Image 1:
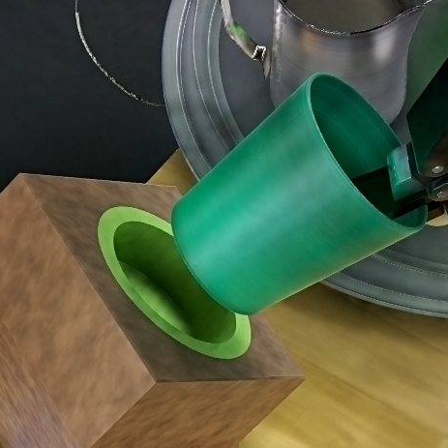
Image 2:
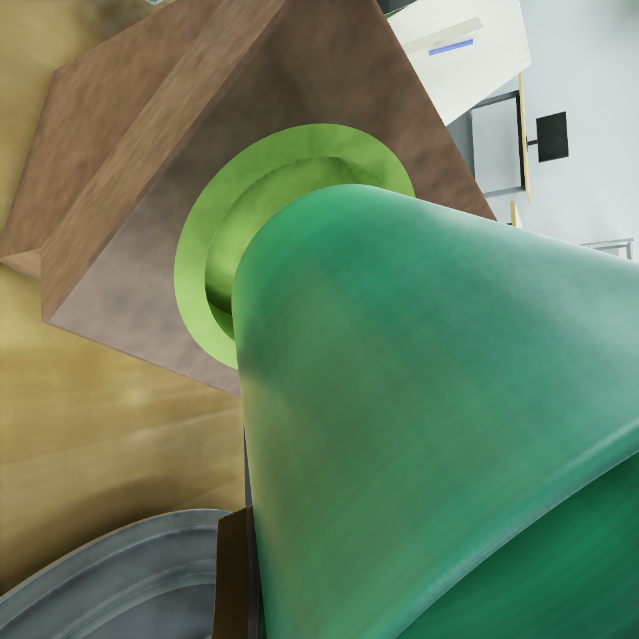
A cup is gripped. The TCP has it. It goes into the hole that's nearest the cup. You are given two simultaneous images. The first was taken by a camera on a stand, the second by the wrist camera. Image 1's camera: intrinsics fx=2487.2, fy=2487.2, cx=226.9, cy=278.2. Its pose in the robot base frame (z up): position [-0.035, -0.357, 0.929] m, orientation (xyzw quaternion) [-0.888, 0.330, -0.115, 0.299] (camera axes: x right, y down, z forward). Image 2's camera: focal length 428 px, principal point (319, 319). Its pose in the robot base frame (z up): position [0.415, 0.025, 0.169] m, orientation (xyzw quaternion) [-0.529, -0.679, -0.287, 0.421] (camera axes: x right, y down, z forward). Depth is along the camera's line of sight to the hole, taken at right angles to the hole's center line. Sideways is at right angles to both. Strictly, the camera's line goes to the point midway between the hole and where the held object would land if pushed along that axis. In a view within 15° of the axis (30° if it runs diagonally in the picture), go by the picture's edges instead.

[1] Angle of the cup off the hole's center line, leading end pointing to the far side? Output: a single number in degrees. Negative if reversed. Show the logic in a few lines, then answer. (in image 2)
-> If it were straight, the cup would be seen about 43° from end-on
It's seen about 35° from end-on
Its tail end leans 43 - 35 = 8° to the near side, so its leading end points to the far side
Final answer: 8

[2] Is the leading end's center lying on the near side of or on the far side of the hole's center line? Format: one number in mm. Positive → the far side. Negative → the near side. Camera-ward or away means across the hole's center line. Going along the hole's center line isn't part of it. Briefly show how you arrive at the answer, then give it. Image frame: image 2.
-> Image 2: leading end at (336, 289), hole at (311, 267)
Image 1: leading end at (214, 259), hole at (175, 281)
Let g be the gap along the axis, d the offset away from image 2's camera, and s the offset downward in image 2
s ≈ -0.4 mm
In image 2 it looks 8.9 mm out along the axis: 0.63 g + 0.78 d = 8.9
In image 1 it looks 17.8 mm out along the axis: 0.9 g + 0.21 d + 0.38 s = 17.8
Solving: g = 21.3 mm, d = -5.8 mm
Final answer: -5.8
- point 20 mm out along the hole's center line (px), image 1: (206, 250)
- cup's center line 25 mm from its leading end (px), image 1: (259, 227)
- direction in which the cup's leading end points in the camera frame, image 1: [-0.75, 0.52, 0.41]
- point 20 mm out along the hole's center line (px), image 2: (344, 298)
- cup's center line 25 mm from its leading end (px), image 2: (378, 340)
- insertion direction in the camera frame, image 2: [-0.47, -0.52, 0.71]
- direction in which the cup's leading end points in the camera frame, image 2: [-0.34, -0.50, 0.80]
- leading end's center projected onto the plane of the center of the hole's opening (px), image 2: (301, 256)
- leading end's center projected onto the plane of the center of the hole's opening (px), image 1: (181, 292)

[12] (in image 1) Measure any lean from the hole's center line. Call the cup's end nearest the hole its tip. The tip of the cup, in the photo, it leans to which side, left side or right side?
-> left
